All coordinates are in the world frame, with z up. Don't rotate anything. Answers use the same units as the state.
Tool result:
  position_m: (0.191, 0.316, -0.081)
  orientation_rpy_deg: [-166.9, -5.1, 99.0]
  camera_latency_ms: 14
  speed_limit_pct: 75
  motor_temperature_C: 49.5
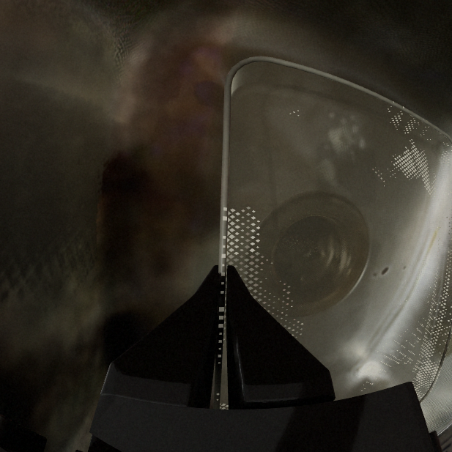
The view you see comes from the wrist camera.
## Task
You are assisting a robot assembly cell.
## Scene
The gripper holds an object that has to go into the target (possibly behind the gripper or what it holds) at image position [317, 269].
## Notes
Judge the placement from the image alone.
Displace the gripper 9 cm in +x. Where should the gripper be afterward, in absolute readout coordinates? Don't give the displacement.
(0.281, 0.316, -0.081)

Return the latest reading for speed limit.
75%
